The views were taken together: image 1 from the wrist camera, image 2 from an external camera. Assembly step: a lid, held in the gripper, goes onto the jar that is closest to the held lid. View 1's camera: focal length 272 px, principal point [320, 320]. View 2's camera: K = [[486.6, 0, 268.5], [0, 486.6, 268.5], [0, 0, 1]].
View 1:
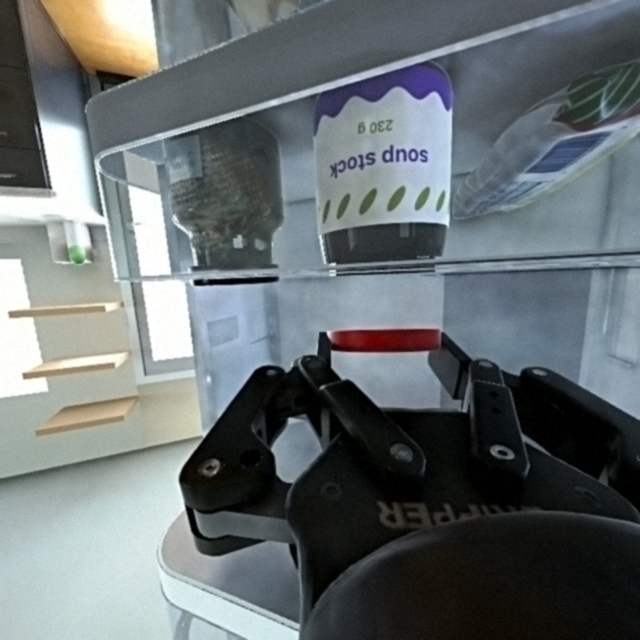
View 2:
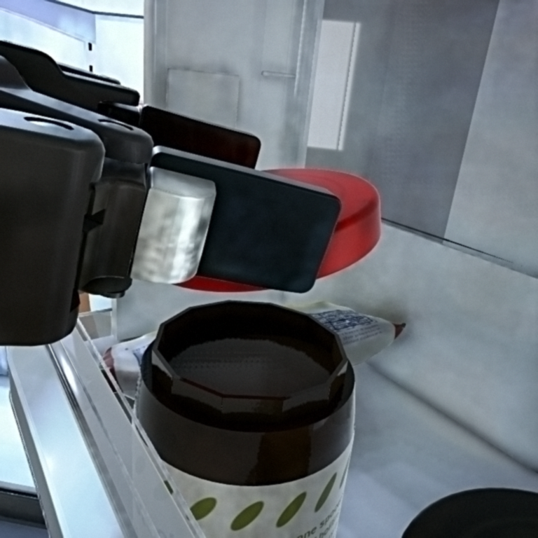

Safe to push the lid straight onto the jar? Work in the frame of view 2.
Not yet. Tilt the lid's rear end 12° to the right and 4° further from the camera, pivoting on its leading end. Then guide it straight on.
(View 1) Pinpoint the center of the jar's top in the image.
[380, 274]
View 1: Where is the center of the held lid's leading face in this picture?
[381, 330]
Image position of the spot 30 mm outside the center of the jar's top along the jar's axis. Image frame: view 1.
[380, 326]
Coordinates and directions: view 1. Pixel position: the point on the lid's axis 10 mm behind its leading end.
[381, 347]
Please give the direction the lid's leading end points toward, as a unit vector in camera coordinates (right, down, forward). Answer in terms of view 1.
[-0.02, -1.00, 0.05]
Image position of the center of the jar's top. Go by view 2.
[251, 341]
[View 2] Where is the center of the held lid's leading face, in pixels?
[261, 237]
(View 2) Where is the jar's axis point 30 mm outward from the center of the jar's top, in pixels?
[260, 246]
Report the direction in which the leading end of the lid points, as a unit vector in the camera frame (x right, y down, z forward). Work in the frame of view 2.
[0.11, 0.90, 0.43]
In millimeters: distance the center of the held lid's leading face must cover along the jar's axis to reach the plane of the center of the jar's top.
32.4 mm
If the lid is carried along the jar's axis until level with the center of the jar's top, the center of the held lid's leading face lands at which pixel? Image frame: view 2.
[251, 340]
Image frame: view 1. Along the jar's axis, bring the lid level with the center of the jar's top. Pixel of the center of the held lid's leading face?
[381, 274]
